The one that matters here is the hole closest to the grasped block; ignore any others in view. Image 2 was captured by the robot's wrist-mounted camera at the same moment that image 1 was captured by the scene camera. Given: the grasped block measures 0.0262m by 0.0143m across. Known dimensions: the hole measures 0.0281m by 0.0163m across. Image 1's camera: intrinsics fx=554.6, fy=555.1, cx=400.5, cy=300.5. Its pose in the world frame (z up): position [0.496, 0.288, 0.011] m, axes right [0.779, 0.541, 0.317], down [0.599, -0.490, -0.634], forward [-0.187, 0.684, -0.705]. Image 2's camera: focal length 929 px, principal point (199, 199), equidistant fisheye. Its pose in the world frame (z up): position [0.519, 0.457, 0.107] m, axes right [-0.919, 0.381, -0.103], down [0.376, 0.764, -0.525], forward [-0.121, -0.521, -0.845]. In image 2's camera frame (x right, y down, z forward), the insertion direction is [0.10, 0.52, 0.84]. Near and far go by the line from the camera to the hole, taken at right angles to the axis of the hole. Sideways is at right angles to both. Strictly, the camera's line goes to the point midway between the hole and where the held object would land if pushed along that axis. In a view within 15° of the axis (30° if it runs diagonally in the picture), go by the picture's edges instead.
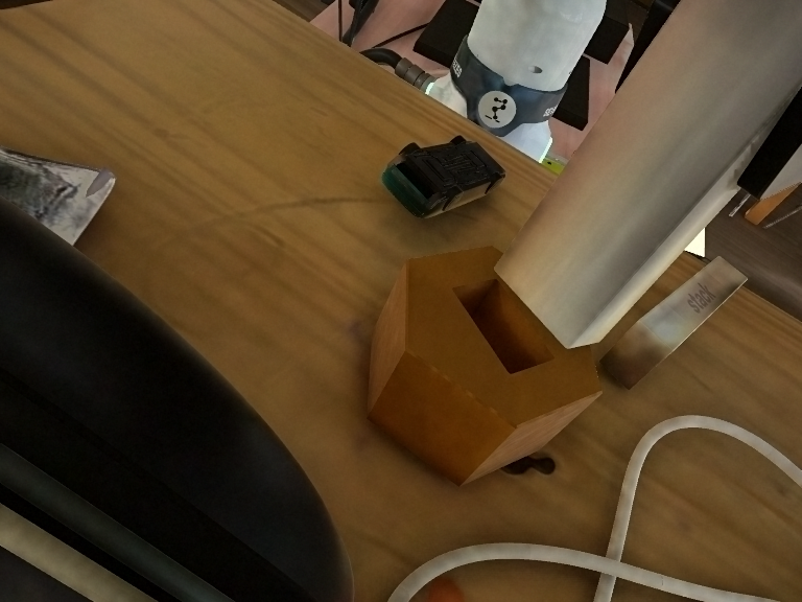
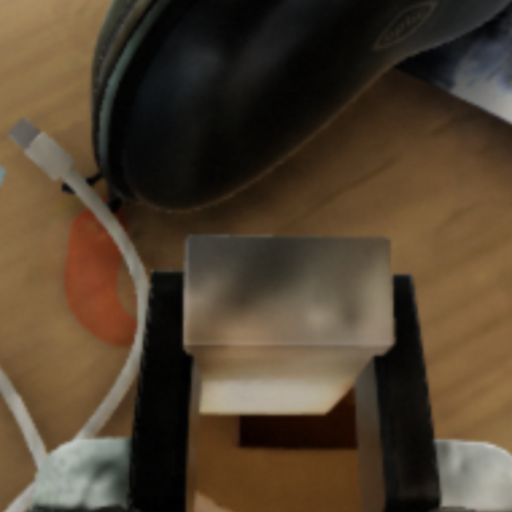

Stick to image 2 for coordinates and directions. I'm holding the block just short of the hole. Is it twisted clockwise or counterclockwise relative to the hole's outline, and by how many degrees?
Counterclockwise, 1.9 degrees.

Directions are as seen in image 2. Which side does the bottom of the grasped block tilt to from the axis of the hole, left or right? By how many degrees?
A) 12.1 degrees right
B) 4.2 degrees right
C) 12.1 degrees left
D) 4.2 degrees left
D

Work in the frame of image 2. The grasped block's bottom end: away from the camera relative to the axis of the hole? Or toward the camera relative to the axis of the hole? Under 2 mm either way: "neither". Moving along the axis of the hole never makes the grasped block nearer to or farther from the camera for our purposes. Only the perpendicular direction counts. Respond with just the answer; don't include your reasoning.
away

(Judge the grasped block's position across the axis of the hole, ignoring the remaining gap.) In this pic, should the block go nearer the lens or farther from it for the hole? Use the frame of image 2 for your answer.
Nearer

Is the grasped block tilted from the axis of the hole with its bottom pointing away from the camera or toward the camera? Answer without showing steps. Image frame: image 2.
away

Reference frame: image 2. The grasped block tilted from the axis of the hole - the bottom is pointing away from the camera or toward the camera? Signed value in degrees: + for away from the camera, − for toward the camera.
12.4
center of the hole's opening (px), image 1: (502, 322)
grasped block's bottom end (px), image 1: (544, 305)
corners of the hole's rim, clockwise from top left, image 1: (451, 287), (496, 278), (555, 359), (509, 374)
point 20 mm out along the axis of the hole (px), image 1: (540, 271)
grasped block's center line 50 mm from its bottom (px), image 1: (701, 110)
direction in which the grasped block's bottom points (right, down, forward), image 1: [-0.44, 0.72, 0.53]
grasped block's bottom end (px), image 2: (263, 379)
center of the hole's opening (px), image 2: (298, 413)
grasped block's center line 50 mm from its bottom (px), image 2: (277, 330)
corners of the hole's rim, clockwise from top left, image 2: (235, 377), (362, 379), (363, 449), (231, 447)
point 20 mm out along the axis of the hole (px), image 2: (297, 381)
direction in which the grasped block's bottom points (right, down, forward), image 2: [0.02, 0.34, 0.94]
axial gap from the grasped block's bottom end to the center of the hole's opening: 16.3 mm
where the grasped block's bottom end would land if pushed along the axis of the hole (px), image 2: (266, 405)
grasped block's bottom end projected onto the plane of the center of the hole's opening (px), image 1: (512, 345)

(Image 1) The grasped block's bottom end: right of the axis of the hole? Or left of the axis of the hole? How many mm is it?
right, 5.6 mm
